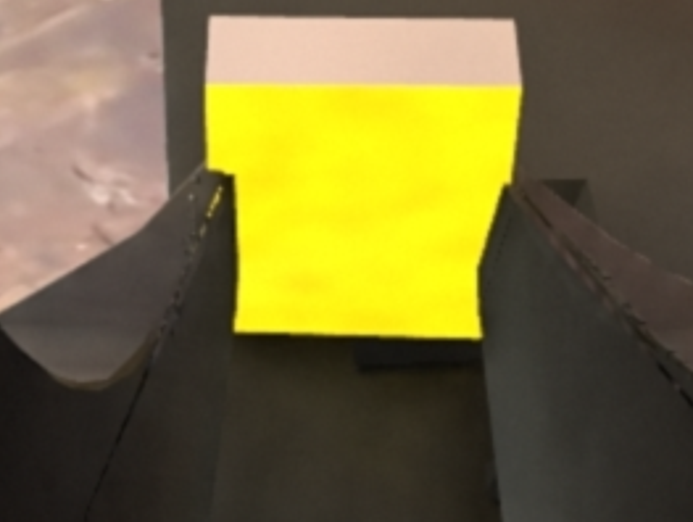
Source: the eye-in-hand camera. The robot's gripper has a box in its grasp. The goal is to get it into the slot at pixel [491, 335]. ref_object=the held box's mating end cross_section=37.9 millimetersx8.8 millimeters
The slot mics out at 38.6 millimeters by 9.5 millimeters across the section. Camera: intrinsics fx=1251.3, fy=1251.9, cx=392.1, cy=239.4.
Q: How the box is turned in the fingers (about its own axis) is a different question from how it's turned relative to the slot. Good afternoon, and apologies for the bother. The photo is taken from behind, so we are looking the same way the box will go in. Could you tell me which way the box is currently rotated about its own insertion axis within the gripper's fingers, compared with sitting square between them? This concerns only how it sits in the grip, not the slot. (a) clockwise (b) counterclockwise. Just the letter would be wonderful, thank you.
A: b
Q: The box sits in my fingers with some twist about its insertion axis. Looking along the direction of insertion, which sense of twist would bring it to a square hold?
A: Clockwise
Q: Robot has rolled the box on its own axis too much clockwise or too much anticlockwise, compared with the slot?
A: clockwise
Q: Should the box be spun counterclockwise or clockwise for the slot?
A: Counterclockwise
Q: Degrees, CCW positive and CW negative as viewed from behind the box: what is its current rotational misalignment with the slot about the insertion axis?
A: -5°
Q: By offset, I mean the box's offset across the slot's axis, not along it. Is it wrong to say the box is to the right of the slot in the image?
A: Yes
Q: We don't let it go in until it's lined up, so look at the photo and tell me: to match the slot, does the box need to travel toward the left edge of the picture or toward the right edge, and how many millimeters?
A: Toward the right edge, 19 mm
